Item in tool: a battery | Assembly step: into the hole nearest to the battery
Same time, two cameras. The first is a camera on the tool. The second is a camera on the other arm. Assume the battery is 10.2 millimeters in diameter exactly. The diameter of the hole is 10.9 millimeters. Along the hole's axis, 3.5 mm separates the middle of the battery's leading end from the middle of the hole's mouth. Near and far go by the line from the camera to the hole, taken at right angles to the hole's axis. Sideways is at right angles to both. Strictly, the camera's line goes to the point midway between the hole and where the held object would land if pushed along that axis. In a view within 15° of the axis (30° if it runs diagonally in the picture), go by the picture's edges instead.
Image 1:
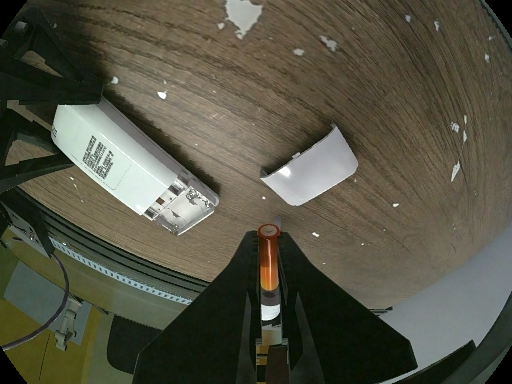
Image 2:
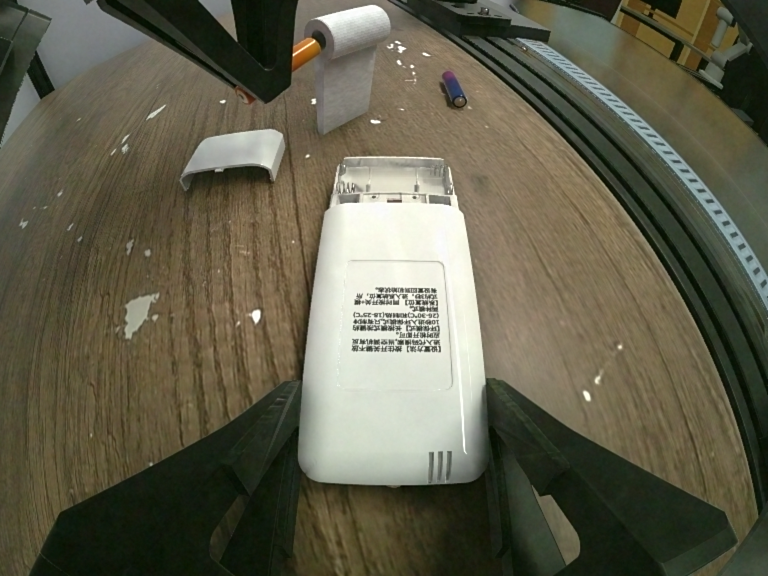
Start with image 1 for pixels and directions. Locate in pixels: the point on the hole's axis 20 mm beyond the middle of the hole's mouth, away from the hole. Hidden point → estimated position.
(272, 275)

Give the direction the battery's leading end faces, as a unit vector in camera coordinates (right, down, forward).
[0.05, 0.86, 0.51]

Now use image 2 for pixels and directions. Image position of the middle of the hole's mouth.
(318, 40)

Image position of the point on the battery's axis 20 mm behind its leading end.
(282, 66)

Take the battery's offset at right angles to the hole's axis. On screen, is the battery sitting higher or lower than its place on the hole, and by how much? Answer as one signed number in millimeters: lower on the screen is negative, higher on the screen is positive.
-1.9 mm

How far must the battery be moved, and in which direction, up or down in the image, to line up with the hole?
1.9 mm up

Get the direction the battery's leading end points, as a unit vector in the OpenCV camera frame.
[0.60, -0.76, 0.24]

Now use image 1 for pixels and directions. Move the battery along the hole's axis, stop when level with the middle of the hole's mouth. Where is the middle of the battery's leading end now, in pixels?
(269, 286)

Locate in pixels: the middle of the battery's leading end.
(269, 284)

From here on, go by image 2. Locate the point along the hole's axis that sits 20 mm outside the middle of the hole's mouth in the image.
(283, 53)

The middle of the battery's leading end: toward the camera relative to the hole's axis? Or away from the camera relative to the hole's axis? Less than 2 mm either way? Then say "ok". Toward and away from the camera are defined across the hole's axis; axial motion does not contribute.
ok

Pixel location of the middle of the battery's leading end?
(313, 46)

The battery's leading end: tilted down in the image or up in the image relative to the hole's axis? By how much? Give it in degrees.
up, 12°

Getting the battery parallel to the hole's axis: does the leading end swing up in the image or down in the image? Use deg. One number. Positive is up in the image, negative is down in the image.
-12

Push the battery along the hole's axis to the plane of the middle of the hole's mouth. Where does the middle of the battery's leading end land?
(319, 44)

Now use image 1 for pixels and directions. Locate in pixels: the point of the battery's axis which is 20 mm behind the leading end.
(269, 263)

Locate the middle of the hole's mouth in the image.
(269, 288)
